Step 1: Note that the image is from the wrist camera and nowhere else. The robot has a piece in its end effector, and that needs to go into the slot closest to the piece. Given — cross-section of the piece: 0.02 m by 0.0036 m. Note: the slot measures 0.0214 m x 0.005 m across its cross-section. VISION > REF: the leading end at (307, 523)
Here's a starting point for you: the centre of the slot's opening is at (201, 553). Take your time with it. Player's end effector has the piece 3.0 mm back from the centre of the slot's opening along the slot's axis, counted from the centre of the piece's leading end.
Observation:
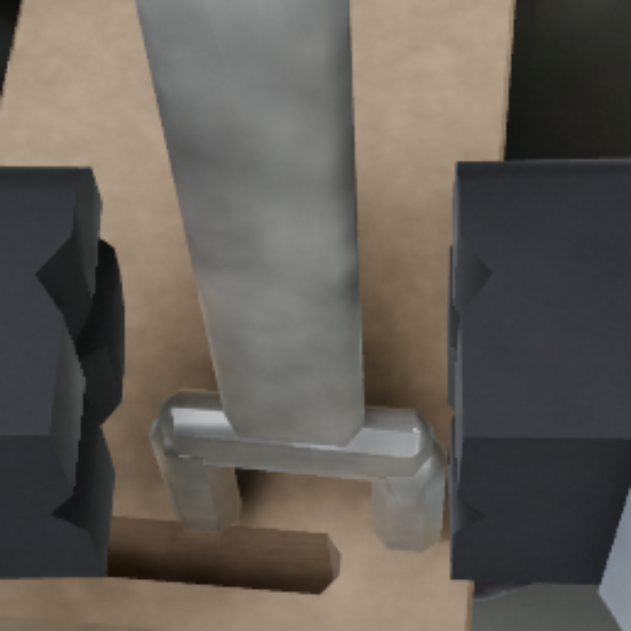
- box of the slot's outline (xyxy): [60, 512, 343, 596]
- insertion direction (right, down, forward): [0.06, 0.40, 0.91]
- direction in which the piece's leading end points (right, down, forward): [0.05, 0.41, 0.91]
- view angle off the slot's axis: 21°
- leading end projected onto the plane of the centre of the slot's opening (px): (309, 537)
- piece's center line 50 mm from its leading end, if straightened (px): (248, 158)

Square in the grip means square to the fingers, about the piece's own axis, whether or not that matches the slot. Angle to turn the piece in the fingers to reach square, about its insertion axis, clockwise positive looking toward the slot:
-6°

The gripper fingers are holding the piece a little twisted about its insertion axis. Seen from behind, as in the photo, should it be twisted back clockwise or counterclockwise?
Counterclockwise

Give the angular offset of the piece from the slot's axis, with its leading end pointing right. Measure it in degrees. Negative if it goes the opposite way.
-1

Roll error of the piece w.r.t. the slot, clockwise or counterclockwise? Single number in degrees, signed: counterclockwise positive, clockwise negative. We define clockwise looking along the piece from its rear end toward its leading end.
-1
